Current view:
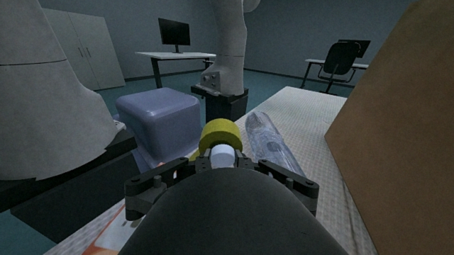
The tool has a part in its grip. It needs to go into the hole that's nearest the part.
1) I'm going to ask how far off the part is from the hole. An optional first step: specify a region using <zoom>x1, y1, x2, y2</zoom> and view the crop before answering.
<zoom>190, 90, 290, 190</zoom>
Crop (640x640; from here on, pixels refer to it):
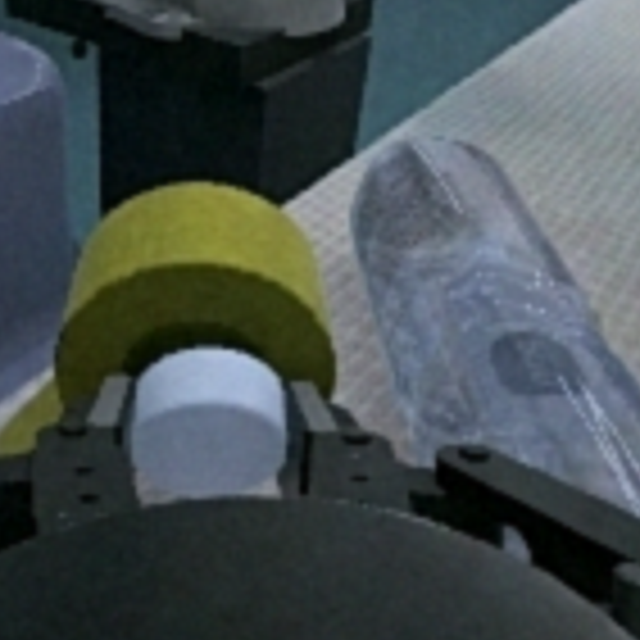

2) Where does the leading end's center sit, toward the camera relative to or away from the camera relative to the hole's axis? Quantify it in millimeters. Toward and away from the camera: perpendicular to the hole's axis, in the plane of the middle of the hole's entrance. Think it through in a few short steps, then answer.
Leading end at (209, 396), hole at (195, 379)
Gap along the axis ≈ 7.4 mm
Pushed straight in, it lands at (209, 374)
Its miss has a component of 6.0 px toward the camera
Scale that way ≈ 3.47 px/mm
Offset = 6.0 / 3.47 = 1.7 mm
=> toward, 1.7 mm
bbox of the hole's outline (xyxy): [121, 320, 269, 434]
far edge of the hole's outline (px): (194, 434)
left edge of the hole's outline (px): (121, 378)
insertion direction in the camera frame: [-0.02, -0.53, 0.85]
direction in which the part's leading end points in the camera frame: [-0.02, -0.63, 0.78]
